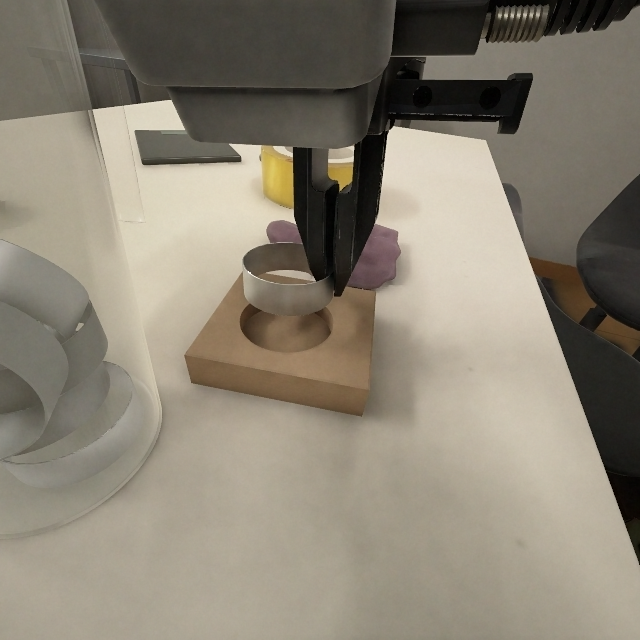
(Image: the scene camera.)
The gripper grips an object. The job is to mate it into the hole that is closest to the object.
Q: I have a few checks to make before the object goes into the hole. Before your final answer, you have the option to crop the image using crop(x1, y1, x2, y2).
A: crop(210, 230, 360, 380)
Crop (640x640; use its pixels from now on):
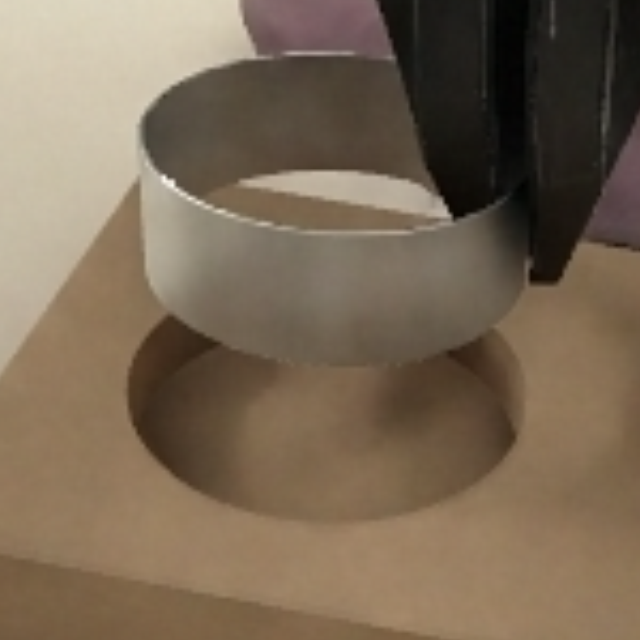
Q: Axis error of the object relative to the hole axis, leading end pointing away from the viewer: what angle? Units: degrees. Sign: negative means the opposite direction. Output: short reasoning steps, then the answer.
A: If it were straight, the object would be seen about 55° from end-on
It's seen about 59° from end-on
Its top leans 59 - 55 = 4° away from the viewer, so its leading end points toward the viewer
Final answer: -4
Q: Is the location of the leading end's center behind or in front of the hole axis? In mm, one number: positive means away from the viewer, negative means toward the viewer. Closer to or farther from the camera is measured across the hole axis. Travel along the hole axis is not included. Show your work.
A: Leading end at (337, 258), hole at (330, 381)
Gap along the axis ≈ 12.6 mm
Pushed straight in, it lands at (335, 337)
Its miss has a component of 44.0 px away from the viewer
Scale that way ≈ 4.86 px/mm
Offset = 44.0 / 4.86 = 9.1 mm
Final answer: 9.1
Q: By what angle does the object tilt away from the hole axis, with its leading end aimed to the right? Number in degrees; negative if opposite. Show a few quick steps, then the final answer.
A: Leading end at (337, 258)
10 mm back along its center line: (340, 187)
If it were straight, that would be at (339, 190)
The difference has a component of 0.1 px to the right
At about 8.27 px/mm, that's 0.1 / 8.27 = 0.0 mm
Its top leans asin(0.0 / 10) = 0° that way
Final answer: 0
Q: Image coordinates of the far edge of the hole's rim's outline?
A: (333, 266)
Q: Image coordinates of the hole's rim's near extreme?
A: (325, 523)
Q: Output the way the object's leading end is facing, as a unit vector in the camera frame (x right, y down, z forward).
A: [-0.08, 0.80, 0.59]
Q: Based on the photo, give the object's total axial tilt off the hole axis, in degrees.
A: 3 deg
